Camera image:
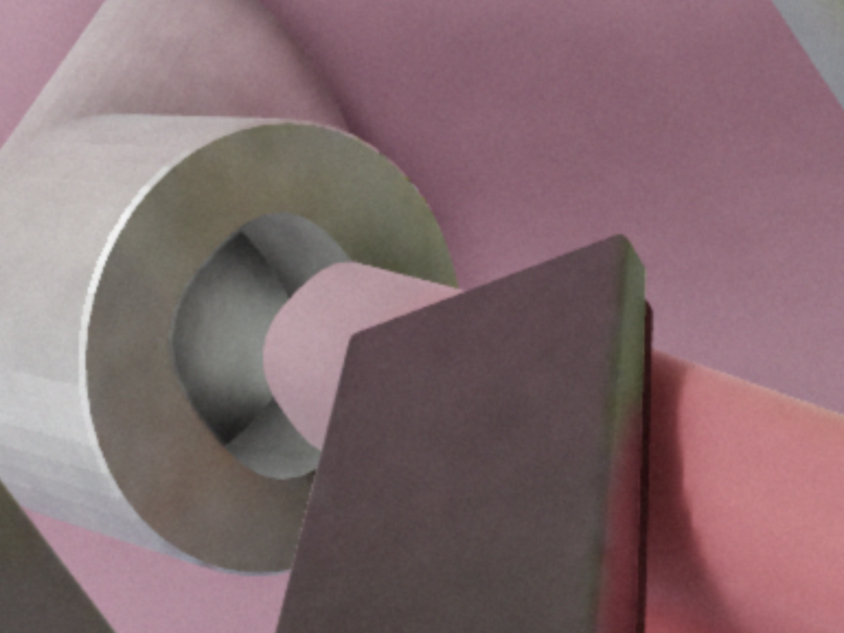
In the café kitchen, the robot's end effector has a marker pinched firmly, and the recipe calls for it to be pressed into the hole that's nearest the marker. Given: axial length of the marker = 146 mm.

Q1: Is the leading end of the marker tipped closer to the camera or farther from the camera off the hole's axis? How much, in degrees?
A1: 0°

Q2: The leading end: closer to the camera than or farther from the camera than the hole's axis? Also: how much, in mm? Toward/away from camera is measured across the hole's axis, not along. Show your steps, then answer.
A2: Leading end at (337, 355), hole at (283, 345)
Gap along the axis ≈ 11.4 mm
Pushed straight in, it lands at (267, 343)
Its miss has a component of 16.0 px closer to the camera
Scale that way ≈ 9.58 px/mm
Offset = 16.0 / 9.58 = 1.7 mm
=> Closer, 1.7 mm

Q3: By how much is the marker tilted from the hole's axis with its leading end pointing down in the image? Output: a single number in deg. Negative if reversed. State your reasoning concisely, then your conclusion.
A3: Leading end at (337, 355)
50 mm back along its center line: (716, 517)
If it were straight, that would be at (735, 423)
The difference has a component of 95.6 px down in the image
At about 15.18 px/mm, that's 95.6 / 15.18 = 6.3 mm
Its rear end leans asin(6.3 / 50) = 7° that way, so its leading end points up in the image
=> -7

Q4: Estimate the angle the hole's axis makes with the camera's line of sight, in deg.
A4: 32°

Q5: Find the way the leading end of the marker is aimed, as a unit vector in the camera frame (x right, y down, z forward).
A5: [-0.55, -0.03, 0.84]

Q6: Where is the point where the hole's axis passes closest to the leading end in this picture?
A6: (353, 357)
